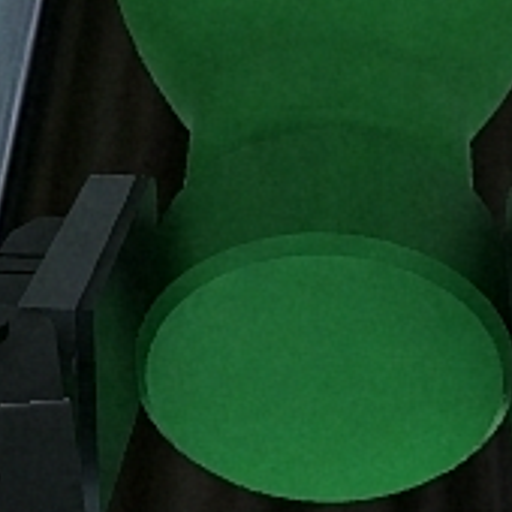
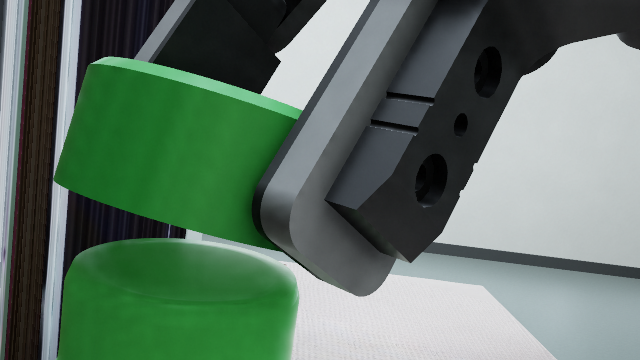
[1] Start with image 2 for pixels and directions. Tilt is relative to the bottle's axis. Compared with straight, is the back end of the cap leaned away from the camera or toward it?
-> Away from the camera

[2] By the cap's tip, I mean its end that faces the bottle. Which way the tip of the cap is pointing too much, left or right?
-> It points too much to the left.

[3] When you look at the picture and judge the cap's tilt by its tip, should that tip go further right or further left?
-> The tip should go further right.
